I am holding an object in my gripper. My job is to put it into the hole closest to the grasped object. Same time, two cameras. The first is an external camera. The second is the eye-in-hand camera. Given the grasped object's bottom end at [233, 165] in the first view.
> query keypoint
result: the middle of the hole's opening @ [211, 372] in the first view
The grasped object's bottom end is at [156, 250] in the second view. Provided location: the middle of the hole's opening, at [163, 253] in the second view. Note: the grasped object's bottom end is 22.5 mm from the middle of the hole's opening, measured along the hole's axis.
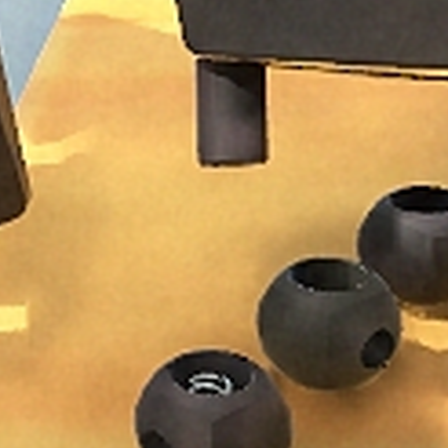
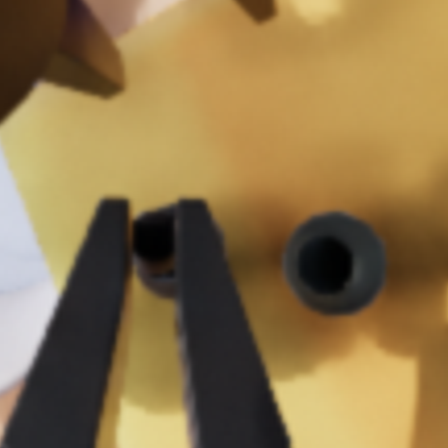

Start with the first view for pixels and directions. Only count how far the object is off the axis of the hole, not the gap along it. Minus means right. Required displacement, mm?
2.8 mm

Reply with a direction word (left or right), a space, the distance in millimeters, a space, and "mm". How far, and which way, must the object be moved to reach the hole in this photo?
left 2.8 mm

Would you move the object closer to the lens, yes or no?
Yes

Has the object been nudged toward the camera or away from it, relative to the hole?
Away from it

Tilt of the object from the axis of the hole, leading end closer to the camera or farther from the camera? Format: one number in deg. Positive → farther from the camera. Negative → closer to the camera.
-25

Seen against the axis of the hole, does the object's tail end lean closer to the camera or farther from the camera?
Farther
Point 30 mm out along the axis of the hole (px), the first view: [206, 128]
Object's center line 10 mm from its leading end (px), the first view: [230, 77]
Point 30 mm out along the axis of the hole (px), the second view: [84, 259]
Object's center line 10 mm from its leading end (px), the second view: [155, 238]
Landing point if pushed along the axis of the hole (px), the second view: [207, 246]
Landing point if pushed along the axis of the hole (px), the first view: [235, 337]

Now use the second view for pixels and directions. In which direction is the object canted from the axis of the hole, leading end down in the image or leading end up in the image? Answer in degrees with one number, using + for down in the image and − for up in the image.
10
